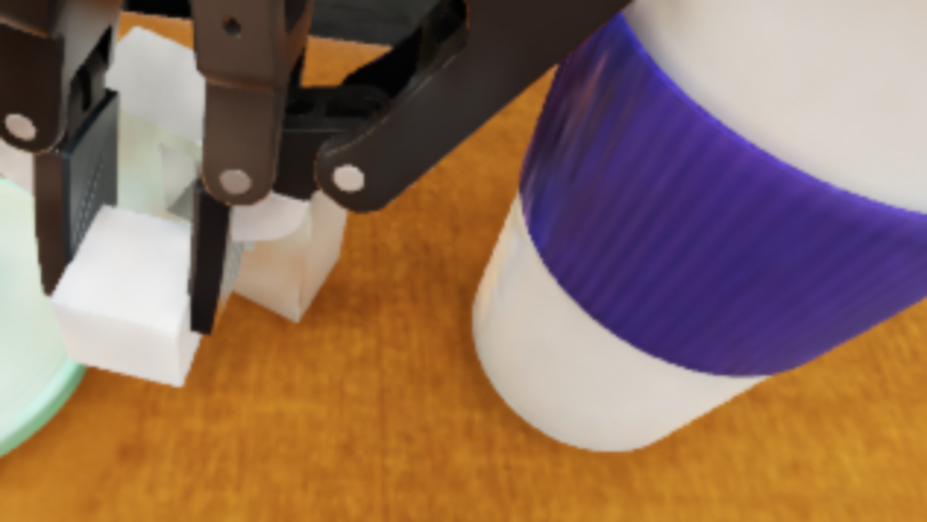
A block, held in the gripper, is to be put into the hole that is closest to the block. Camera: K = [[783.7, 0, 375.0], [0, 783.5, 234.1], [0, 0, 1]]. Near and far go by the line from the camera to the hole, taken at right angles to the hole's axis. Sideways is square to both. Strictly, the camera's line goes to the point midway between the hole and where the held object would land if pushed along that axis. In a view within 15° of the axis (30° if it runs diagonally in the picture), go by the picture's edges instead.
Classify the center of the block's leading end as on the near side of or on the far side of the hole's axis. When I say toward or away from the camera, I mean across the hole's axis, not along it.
Near side
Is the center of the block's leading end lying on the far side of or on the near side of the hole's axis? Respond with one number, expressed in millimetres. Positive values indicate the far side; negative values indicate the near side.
-7.1
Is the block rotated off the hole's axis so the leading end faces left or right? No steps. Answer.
Left
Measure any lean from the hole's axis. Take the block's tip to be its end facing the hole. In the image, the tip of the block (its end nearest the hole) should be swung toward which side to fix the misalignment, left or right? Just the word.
right
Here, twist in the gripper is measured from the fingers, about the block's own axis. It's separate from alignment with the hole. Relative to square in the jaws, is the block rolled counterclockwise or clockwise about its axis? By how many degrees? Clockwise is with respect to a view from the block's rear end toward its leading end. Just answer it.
Counterclockwise, 2°
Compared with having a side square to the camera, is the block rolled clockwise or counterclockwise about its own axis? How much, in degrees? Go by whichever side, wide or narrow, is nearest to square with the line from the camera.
Counterclockwise, 17°
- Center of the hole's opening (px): (208, 200)
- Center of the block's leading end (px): (162, 250)
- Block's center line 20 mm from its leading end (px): (127, 328)
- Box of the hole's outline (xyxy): [159, 142, 256, 252]
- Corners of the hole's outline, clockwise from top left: (159, 142), (256, 187), (253, 252), (166, 211)
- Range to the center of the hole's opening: 19.3 cm
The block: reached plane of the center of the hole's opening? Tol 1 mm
No
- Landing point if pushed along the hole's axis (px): (215, 185)
